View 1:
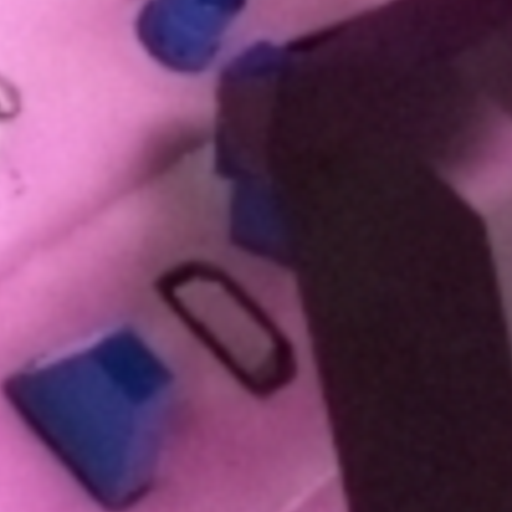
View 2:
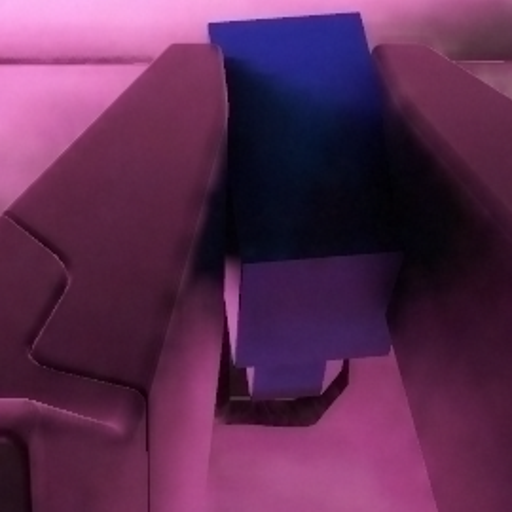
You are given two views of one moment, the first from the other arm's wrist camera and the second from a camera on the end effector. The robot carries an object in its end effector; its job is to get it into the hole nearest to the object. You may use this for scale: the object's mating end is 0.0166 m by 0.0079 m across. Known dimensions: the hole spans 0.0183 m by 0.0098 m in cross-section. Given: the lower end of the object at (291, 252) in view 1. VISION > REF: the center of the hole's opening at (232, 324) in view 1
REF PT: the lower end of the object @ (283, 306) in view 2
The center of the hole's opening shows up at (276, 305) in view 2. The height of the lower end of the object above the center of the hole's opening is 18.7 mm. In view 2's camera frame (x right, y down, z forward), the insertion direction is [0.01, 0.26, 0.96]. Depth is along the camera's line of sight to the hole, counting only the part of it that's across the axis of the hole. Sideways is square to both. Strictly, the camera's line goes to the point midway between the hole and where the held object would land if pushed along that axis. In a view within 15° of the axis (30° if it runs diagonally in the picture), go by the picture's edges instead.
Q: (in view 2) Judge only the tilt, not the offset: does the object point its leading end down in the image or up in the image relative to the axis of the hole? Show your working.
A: Leading end at (283, 306)
20 mm back along its center line: (299, 178)
If it were straight, that would be at (305, 301)
The difference has a component of 124.3 px up in the image
At about 13.69 px/mm, that's 124.3 / 13.69 = 9.1 mm
Its back end leans asin(9.1 / 20) = 27° that way, so its leading end points down in the image
=> down
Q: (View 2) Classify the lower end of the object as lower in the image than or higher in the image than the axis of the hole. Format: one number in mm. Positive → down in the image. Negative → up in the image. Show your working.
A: Leading end at (283, 306), hole at (276, 305)
Gap along the axis ≈ 18.7 mm
Pushed straight in, it lands at (268, 309)
Its miss has a component of 4.2 px down in the image
Scale that way ≈ 10.35 px/mm
Offset = 4.2 / 10.35 = 0.4 mm
=> 0.4
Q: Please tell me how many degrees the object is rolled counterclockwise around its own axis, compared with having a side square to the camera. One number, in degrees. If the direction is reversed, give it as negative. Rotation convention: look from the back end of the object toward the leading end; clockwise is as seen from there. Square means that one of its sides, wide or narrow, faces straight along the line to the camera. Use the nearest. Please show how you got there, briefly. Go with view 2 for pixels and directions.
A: Across its leading end, its midline runs from (238, 309) to (328, 302)
Square to the camera, that would run from (238, 299) to (329, 312)
So it's rolled about 15° counterclockwise
=> 15
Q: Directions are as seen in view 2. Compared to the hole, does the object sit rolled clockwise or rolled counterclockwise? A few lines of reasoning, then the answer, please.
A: Across its leading end, its midline runs from (238, 309) to (328, 302)
Matched to the hole, that would run from (238, 306) to (329, 305)
So it's rolled about 5° counterclockwise
=> counterclockwise
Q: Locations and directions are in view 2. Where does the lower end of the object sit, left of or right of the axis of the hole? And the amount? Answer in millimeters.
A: left, 0.8 mm
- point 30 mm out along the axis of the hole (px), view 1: (329, 198)
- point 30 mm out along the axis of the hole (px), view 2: (304, 298)
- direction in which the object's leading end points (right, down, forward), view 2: [0.01, 0.67, 0.74]
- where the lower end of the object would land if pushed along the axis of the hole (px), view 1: (231, 329)
